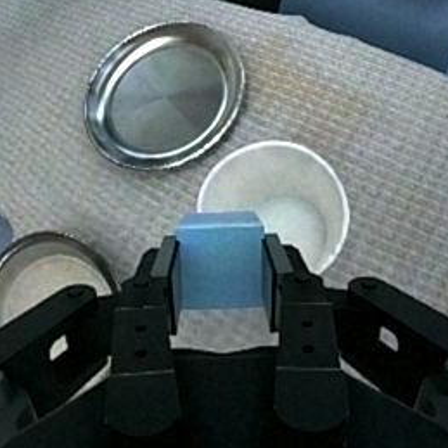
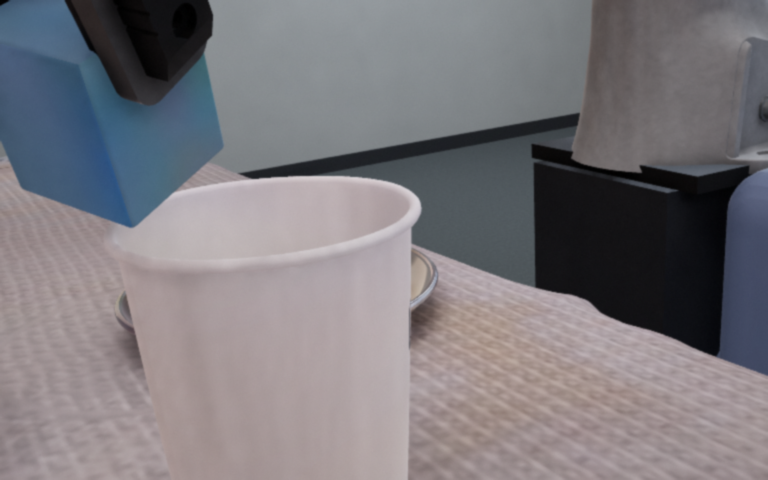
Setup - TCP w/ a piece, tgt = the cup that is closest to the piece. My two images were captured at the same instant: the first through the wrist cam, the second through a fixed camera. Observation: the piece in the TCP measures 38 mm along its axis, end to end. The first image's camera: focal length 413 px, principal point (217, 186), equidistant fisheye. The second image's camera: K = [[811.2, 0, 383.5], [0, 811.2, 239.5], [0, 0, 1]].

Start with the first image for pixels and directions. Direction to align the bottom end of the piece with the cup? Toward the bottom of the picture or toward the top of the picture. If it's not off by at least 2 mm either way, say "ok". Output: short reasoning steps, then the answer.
Lower end at (220, 246), cup at (270, 213)
Gap along the axis ≈ 14.1 mm
Pushed straight in, it lands at (227, 250)
Its miss has a component of 35.3 px toward the bottom of the picture
Scale that way ≈ 2.01 px/mm
Offset = 35.3 / 2.01 = 17.6 mm
Answer: Up
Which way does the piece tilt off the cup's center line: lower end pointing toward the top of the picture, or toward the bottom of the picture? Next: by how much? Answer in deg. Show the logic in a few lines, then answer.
Lower end at (220, 246)
30 mm back along its center line: (221, 263)
If it were straight, that would be at (203, 235)
The difference has a component of 27.9 px toward the bottom of the picture
At about 2.56 px/mm, that's 27.9 / 2.56 = 10.9 mm
Its upper end leans asin(10.9 / 30) = 21° that way, so its lower end points toward the top of the picture
Answer: 21° up
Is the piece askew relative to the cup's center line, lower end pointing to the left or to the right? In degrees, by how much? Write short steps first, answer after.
Lower end at (220, 246)
30 mm back along its center line: (221, 263)
If it were straight, that would be at (203, 235)
The difference has a component of 16.4 px to the right
At about 2.52 px/mm, that's 16.4 / 2.52 = 6.5 mm
Its upper end leans asin(6.5 / 30) = 13° that way, so its lower end points to the left
Answer: 13° left
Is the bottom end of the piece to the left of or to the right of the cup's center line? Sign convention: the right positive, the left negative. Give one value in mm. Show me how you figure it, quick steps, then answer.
Lower end at (220, 246), cup at (270, 213)
Gap along the axis ≈ 14.1 mm
Pushed straight in, it lands at (227, 250)
Its miss has a component of 44.2 px to the left
Scale that way ≈ 2.02 px/mm
Offset = 44.2 / 2.02 = 21.9 mm
Answer: -21.9
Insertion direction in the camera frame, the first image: [0.23, 0.28, 0.93]
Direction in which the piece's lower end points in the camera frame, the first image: [0.00, -0.08, 1.00]
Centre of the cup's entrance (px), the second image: (259, 216)
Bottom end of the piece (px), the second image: (125, 169)
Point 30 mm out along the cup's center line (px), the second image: (244, 86)
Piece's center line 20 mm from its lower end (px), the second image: (101, 91)
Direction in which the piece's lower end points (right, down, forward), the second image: [0.05, 0.75, 0.67]
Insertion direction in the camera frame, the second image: [0.07, 0.96, 0.29]
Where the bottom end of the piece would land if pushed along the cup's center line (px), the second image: (135, 229)
